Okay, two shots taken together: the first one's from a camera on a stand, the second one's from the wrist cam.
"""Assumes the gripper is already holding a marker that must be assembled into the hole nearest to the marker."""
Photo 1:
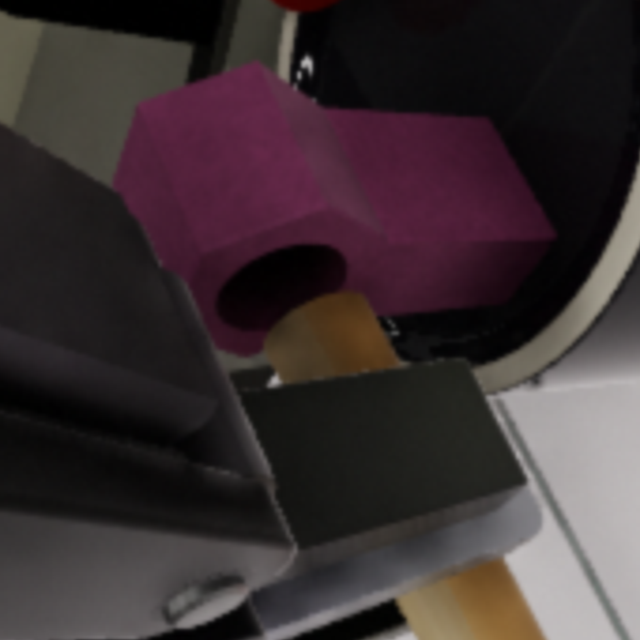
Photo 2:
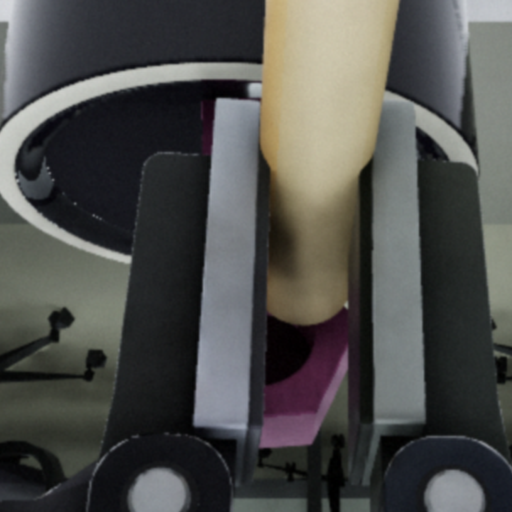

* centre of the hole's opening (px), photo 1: [282, 288]
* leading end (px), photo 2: [302, 279]
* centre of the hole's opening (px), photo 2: [259, 329]
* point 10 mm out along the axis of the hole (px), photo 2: [257, 304]
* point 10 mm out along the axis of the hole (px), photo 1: [316, 364]
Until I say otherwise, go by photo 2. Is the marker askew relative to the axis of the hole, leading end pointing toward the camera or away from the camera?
toward
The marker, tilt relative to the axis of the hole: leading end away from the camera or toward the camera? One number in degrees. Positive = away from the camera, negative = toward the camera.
-5
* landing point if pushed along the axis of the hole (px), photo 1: [312, 319]
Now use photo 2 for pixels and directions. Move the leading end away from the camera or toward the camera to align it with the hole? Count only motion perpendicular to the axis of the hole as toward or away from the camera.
toward
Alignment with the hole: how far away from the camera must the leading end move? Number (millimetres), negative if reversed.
-6.6
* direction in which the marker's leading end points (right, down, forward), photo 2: [-0.06, 0.52, 0.86]
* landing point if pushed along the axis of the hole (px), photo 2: [302, 282]
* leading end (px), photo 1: [316, 326]
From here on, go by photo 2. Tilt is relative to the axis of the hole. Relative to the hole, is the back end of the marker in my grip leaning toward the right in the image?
Yes
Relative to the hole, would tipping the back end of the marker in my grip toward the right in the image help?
No
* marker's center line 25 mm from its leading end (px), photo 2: [313, 182]
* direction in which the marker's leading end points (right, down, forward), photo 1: [-0.47, -0.83, 0.29]
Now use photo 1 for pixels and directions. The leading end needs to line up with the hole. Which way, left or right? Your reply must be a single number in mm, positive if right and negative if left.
-1.6
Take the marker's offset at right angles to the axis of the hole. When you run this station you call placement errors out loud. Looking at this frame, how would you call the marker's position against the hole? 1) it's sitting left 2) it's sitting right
2
